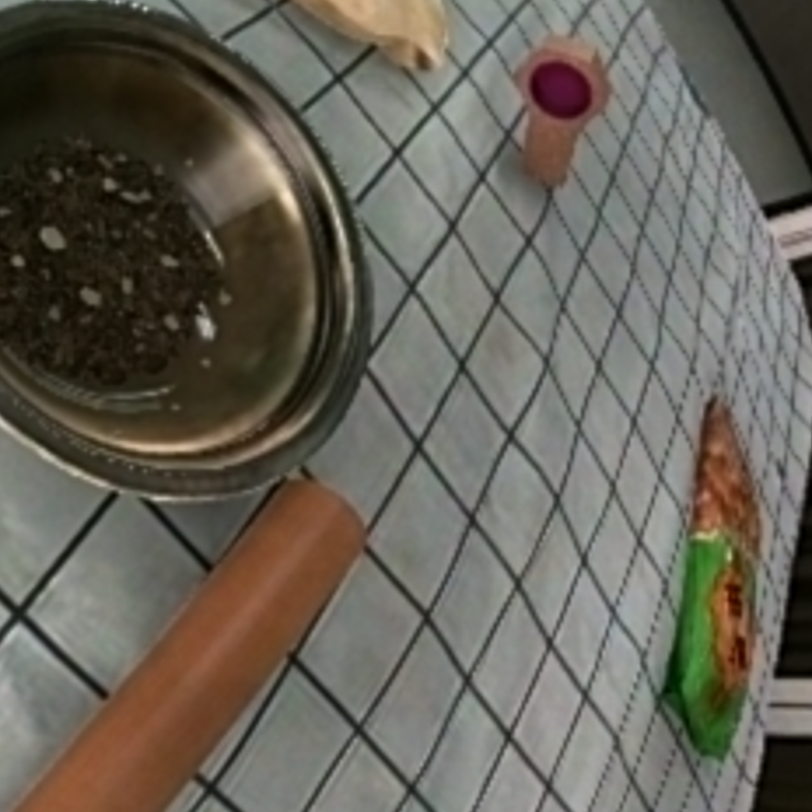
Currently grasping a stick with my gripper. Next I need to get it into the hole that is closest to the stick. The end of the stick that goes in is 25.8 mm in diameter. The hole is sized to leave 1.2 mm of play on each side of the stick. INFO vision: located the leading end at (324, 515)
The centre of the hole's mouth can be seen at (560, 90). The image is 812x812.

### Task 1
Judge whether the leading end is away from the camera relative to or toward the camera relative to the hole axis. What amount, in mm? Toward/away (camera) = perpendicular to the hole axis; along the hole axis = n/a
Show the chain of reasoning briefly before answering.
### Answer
Leading end at (324, 515), hole at (560, 90)
Gap along the axis ≈ 255.2 mm
Pushed straight in, it lands at (544, 85)
Its miss has a component of 1.9 px away from the camera
Scale that way ≈ 1.85 px/mm
Offset = 1.9 / 1.85 = 1.0 mm
=> away, 1.0 mm

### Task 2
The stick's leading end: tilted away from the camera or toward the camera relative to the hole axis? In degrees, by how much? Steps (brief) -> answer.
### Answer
If it were straight, the stick would be seen about 60° from end-on
It's seen about 61° from end-on
Its rear end leans 61 - 60 = 1° away from the camera, so its leading end points toward the camera
=> toward, 1°

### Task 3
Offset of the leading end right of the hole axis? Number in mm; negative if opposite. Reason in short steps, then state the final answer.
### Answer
Leading end at (324, 515), hole at (560, 90)
Gap along the axis ≈ 255.2 mm
Pushed straight in, it lands at (544, 85)
Its miss has a component of 16.6 px left
Scale that way ≈ 2.23 px/mm
Offset = 16.6 / 2.23 = 7.4 mm
=> -7.4

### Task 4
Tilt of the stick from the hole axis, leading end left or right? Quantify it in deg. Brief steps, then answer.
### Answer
Leading end at (324, 515)
50 mm back along its center line: (206, 668)
If it were straight, that would be at (226, 681)
The difference has a component of 23.9 px left
At about 4.38 px/mm, that's 23.9 / 4.38 = 5.5 mm
Its rear end leans asin(5.5 / 50) = 6° that way, so its leading end points right
=> right, 6°
